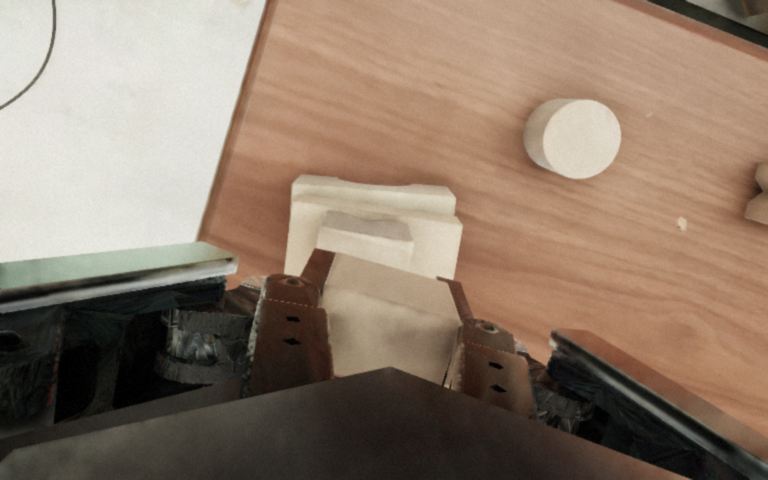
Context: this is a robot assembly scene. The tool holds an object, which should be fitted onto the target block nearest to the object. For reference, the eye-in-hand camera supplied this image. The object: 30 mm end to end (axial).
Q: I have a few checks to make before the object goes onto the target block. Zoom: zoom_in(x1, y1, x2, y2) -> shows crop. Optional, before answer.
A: zoom_in(250, 210, 480, 440)
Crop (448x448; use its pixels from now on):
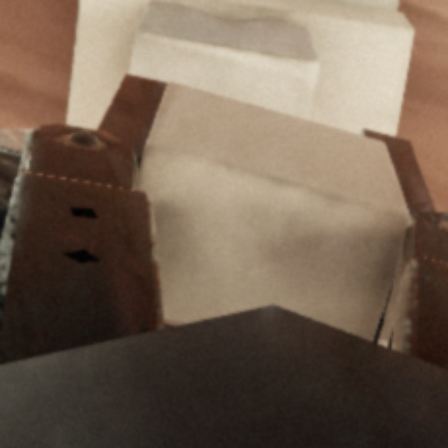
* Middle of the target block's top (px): (213, 136)
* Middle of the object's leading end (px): (247, 213)
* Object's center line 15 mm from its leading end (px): (245, 254)
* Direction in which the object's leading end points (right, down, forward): [0.00, -0.20, 0.98]
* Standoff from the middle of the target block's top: 34.9 mm
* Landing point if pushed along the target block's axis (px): (246, 137)
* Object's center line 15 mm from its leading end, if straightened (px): (248, 256)
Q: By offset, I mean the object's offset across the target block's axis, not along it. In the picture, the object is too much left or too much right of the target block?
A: Too much right
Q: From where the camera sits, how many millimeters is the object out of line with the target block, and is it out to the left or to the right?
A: 5.2 mm, to the right
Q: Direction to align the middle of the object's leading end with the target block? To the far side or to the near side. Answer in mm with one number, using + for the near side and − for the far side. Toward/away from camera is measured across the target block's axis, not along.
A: 0.0
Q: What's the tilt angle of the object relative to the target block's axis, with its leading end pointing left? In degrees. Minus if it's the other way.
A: -1.3
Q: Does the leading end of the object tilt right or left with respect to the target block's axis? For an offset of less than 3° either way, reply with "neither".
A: neither
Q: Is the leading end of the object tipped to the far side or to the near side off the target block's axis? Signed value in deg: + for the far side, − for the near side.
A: 1.0
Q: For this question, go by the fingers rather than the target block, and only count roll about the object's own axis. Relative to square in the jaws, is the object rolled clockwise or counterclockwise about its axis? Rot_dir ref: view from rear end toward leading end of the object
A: Clockwise
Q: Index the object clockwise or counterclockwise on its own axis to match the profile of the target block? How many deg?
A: 6.1° counterclockwise
